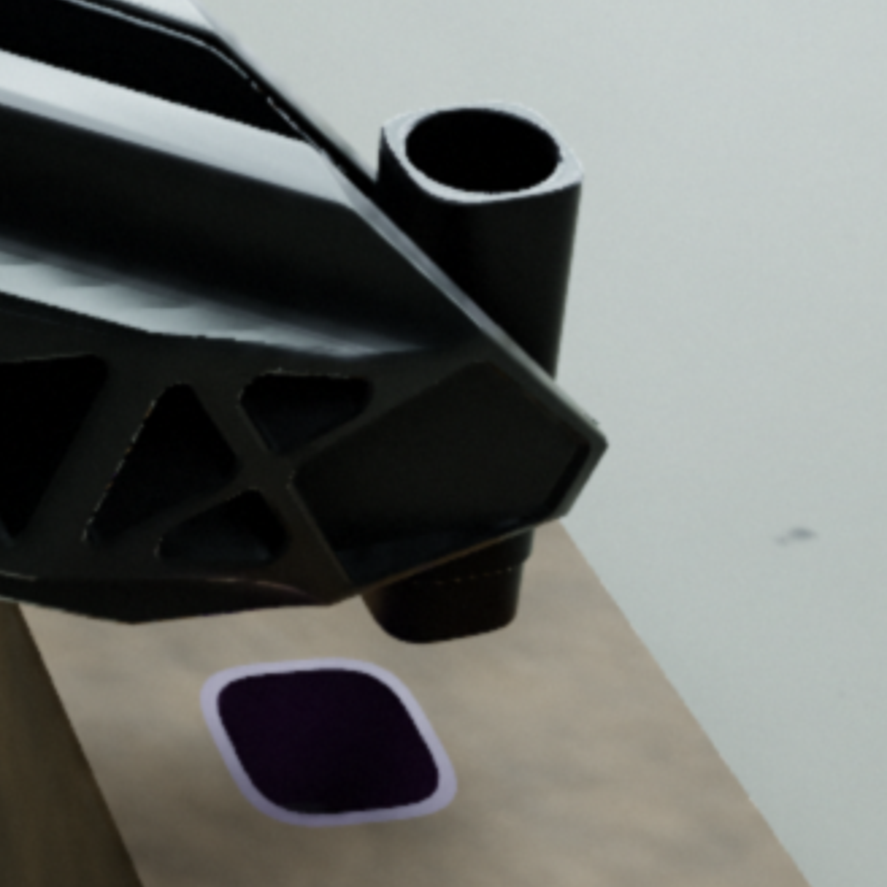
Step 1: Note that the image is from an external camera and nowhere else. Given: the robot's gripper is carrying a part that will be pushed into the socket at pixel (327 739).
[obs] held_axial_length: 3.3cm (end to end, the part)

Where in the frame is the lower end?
(431, 595)
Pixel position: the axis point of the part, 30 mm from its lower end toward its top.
(478, 194)
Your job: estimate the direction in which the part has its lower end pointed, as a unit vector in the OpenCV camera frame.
[0.00, 0.87, 0.49]
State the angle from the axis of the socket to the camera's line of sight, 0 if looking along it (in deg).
51°
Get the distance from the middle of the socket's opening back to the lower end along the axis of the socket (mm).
7.7 mm
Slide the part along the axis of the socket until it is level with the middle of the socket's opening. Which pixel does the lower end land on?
(406, 690)
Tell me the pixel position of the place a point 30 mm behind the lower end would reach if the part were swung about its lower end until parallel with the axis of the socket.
(538, 192)
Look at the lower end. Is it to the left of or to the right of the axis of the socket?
right
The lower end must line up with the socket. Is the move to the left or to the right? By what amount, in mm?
left, 4.0 mm
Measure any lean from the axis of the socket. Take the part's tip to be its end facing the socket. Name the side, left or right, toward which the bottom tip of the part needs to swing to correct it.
left
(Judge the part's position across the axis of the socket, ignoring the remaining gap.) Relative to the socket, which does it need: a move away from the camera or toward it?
toward
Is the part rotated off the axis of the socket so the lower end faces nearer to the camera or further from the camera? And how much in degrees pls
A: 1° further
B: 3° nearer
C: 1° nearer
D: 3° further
D
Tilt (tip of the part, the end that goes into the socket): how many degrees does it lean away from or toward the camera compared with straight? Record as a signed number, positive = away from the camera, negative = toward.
3°
